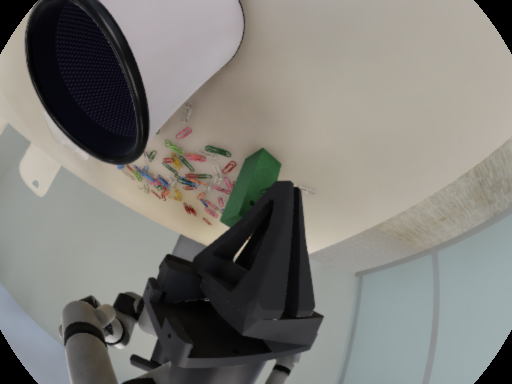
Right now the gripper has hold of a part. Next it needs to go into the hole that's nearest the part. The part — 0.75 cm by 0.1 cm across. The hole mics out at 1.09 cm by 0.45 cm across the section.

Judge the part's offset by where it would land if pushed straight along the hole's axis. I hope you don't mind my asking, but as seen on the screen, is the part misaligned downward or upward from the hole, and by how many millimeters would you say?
Upward, 7 mm

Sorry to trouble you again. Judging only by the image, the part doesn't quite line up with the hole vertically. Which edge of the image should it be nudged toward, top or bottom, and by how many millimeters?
Bottom, 7 mm

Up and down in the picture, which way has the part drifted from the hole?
Up
